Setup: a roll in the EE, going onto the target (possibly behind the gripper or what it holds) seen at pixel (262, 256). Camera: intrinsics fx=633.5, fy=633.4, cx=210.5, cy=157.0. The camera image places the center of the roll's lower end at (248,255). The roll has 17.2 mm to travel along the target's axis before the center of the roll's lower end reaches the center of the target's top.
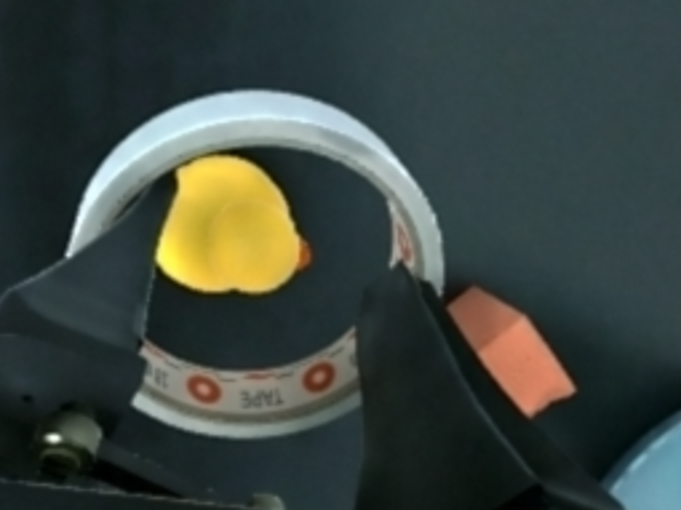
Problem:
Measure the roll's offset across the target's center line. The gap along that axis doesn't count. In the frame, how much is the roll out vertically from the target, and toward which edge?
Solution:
5.4 mm, toward the top edge

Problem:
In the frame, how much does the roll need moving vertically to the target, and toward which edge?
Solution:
5.4 mm, toward the bottom edge

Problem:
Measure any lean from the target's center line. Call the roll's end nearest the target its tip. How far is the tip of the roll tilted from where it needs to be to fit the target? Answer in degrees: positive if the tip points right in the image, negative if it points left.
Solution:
+5°

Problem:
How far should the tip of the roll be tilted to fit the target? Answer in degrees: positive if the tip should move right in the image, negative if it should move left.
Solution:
-5°

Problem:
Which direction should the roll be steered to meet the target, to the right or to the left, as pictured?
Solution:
It should be steered to the right.

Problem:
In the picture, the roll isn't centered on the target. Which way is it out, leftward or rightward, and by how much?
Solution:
Leftward, 7.3 mm

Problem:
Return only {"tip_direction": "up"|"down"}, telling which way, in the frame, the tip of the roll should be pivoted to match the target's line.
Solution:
{"tip_direction": "down"}

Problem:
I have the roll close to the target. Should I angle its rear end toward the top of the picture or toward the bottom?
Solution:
Top
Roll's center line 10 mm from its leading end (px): (252,277)
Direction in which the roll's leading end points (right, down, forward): [-0.04, -0.40, 0.92]
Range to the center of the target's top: 18.6 cm
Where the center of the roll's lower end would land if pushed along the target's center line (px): (237,239)
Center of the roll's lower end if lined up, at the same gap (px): (276,274)
